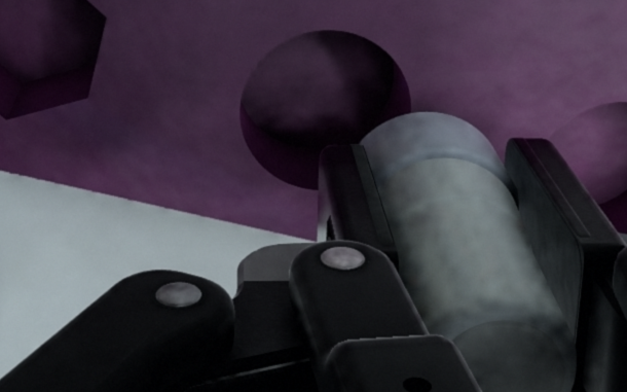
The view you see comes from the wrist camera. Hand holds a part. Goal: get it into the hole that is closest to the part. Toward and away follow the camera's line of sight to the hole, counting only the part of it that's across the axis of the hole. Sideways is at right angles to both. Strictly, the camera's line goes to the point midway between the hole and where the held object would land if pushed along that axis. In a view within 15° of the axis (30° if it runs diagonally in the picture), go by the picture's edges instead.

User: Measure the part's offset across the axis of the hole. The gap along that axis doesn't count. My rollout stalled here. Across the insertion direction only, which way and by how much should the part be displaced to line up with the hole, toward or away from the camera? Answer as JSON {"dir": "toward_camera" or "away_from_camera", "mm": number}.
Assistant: {"dir": "toward_camera", "mm": 11.3}

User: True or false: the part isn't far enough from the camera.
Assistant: False

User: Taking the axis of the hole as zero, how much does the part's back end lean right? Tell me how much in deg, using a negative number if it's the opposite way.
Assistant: -0.6
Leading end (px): (421, 184)
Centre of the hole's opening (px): (325, 112)
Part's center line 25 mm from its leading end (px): (452, 263)
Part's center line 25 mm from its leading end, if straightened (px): (454, 262)
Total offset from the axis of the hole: 15.5 mm
